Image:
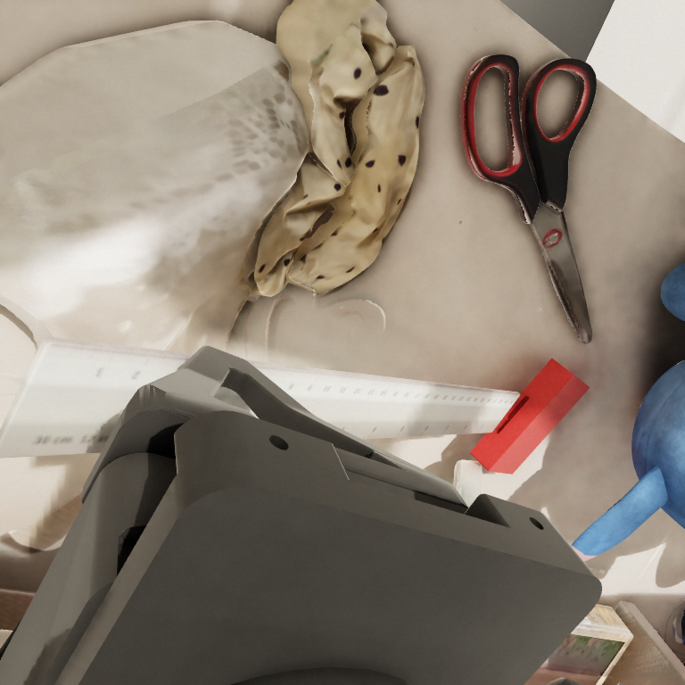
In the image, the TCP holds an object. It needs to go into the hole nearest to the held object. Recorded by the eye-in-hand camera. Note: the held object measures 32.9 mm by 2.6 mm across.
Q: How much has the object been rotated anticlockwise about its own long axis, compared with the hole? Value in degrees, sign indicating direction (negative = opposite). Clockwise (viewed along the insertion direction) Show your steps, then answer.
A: Across its leading end, its midline runs from (490, 431) to (519, 392)
Matched to the hole, that would run from (489, 431) to (520, 393)
So it's rolled about 2° anticlockwise
Answer: 2
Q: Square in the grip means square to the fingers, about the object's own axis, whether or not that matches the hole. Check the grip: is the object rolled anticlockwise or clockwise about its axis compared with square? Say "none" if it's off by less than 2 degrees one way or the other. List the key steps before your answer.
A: Across its leading end, its midline runs from (490, 431) to (519, 392)
Square in the fingers, that would run from (490, 431) to (519, 393)
So it's rolled about 0°
Answer: none
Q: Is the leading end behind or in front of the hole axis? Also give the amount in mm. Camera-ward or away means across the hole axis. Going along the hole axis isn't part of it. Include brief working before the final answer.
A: Leading end at (504, 412), hole at (512, 414)
Gap along the axis ≈ 21.0 mm
Pushed straight in, it lands at (514, 416)
Its miss has a component of 3.3 px toward the viewer
Scale that way ≈ 1.43 px/mm
Offset = 3.3 / 1.43 = 2.3 mm
Answer: In front, 2.3 mm
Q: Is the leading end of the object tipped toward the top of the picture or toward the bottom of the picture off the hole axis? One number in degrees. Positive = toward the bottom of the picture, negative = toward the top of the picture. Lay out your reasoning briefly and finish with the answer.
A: Leading end at (504, 412)
50 mm back along its center line: (475, 411)
If it were straight, that would be at (477, 401)
The difference has a component of 9.7 px toward the bottom of the picture
At about 1.69 px/mm, that's 9.7 / 1.69 = 5.7 mm
Its tail end leans asin(5.7 / 50) = 7° that way, so its leading end points toward the top of the picture
Answer: -7
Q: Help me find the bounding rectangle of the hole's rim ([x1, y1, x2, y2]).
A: [494, 394, 529, 434]
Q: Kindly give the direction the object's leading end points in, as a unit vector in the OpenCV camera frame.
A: [0.58, 0.11, 0.81]
